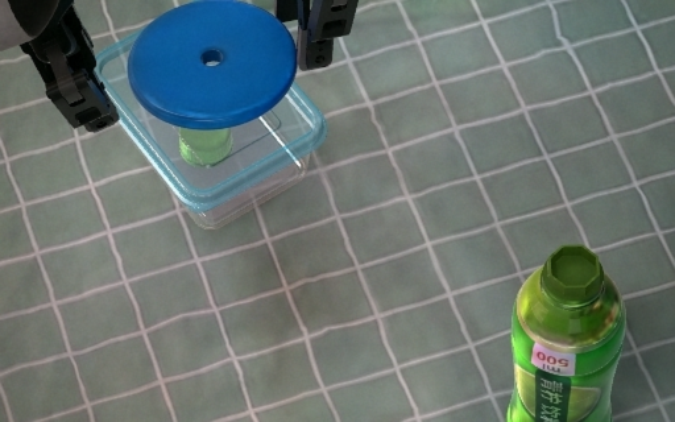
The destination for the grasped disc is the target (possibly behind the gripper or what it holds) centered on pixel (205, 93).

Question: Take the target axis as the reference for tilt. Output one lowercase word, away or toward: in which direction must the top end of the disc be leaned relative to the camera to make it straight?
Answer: toward
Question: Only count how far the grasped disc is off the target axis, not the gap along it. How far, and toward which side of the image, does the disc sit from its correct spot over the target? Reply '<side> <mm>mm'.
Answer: right 6.4mm
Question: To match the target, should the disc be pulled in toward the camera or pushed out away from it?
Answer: Pulled in
